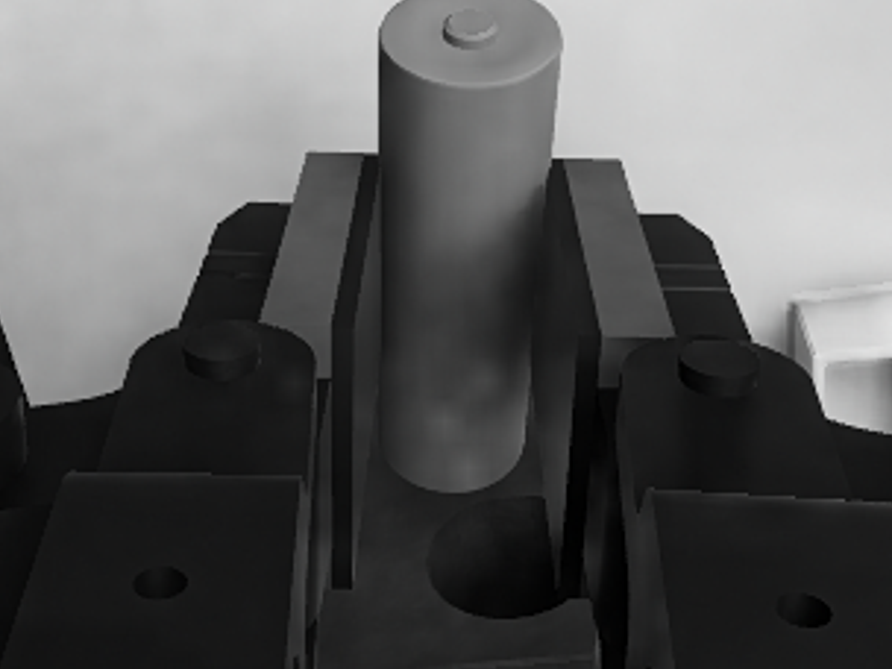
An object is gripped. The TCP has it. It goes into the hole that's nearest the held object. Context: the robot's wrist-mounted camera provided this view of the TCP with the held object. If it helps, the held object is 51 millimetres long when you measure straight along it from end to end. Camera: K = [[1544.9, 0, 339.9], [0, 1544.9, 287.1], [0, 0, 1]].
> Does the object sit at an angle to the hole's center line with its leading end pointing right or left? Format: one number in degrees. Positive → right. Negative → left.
-9
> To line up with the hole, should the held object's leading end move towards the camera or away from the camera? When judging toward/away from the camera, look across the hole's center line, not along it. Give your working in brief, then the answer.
Leading end at (450, 439), hole at (511, 554)
Gap along the axis ≈ 10.1 mm
Pushed straight in, it lands at (463, 512)
Its miss has a component of 48.6 px away from the camera
Scale that way ≈ 6.57 px/mm
Offset = 48.6 / 6.57 = 7.4 mm
Answer: towards
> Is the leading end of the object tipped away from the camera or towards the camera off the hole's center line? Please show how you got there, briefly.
If it were straight, the object would be seen about 51° from end-on
It's seen about 42° from end-on
Its tail end leans 51 - 42 = 9° towards the camera, so its leading end points away from the camera
Answer: away
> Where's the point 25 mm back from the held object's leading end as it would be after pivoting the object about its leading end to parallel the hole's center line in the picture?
(414, 236)
